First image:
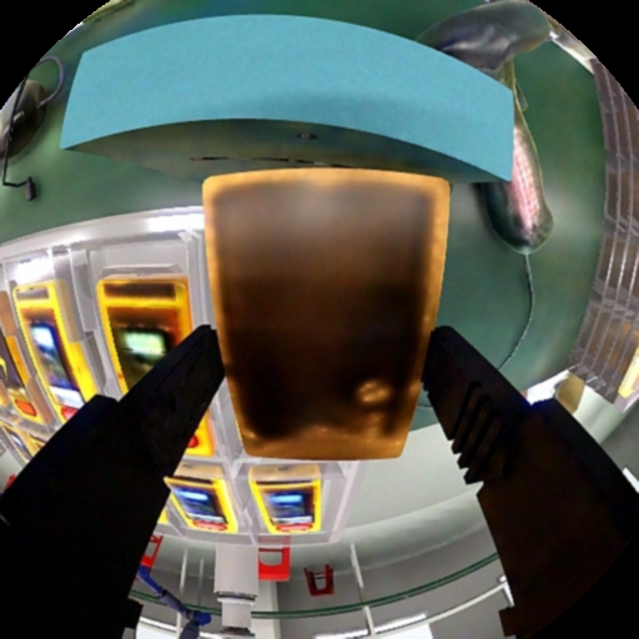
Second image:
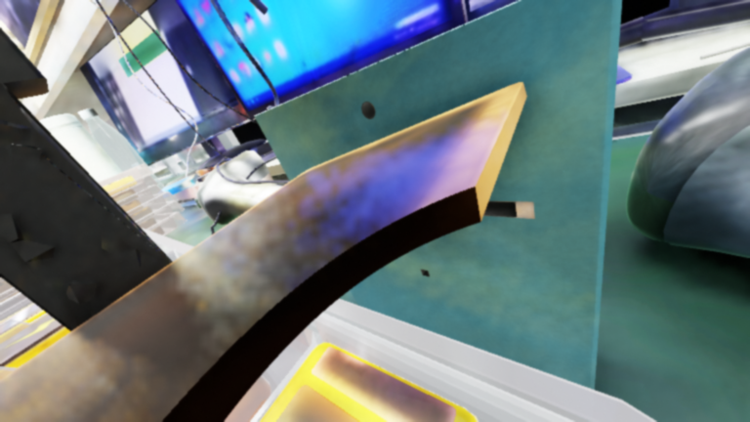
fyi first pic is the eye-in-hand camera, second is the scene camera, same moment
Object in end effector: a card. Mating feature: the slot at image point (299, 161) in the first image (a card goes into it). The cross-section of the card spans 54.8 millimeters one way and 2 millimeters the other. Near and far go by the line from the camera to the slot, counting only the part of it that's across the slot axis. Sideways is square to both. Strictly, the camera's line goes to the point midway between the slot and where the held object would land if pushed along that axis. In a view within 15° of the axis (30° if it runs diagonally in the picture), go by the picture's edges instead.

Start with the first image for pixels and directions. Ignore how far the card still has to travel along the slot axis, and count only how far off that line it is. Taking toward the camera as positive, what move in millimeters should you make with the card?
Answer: -18.7 mm
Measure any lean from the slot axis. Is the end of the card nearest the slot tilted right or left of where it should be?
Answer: left
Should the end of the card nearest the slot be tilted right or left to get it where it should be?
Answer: right
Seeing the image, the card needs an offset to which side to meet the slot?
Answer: The left
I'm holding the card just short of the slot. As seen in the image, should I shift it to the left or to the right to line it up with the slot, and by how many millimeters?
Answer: To the left, 6.5 mm
